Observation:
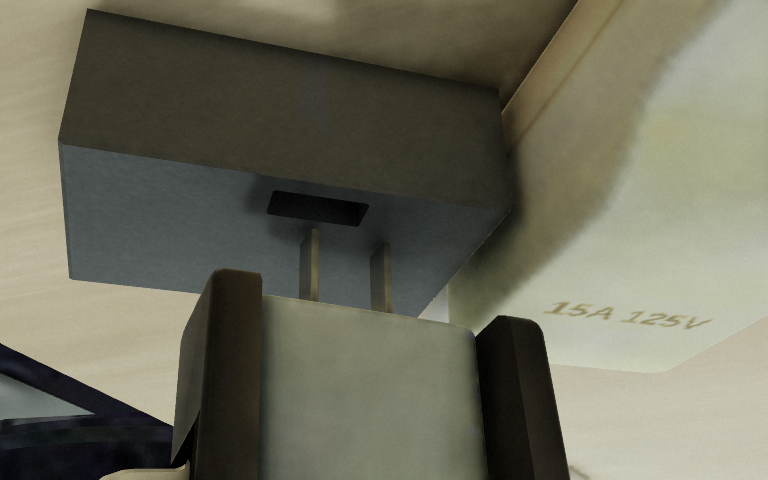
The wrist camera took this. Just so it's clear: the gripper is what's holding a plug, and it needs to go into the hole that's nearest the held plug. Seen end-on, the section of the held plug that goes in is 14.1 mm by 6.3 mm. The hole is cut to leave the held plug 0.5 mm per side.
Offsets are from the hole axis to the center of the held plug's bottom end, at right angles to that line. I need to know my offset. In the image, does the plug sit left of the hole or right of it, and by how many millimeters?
Right of it, 4.5 mm
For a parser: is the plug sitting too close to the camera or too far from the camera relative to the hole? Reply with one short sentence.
It is too far from the camera.
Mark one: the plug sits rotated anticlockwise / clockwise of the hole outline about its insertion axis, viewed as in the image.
clockwise
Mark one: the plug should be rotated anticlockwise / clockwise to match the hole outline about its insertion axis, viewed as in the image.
anticlockwise
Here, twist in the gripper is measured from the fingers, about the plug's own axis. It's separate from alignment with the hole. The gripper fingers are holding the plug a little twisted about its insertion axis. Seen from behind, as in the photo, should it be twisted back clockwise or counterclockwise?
Counterclockwise
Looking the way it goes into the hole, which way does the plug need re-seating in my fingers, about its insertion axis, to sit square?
Counterclockwise
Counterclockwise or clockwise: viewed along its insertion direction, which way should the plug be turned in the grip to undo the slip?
It should be turned counterclockwise in the grip.
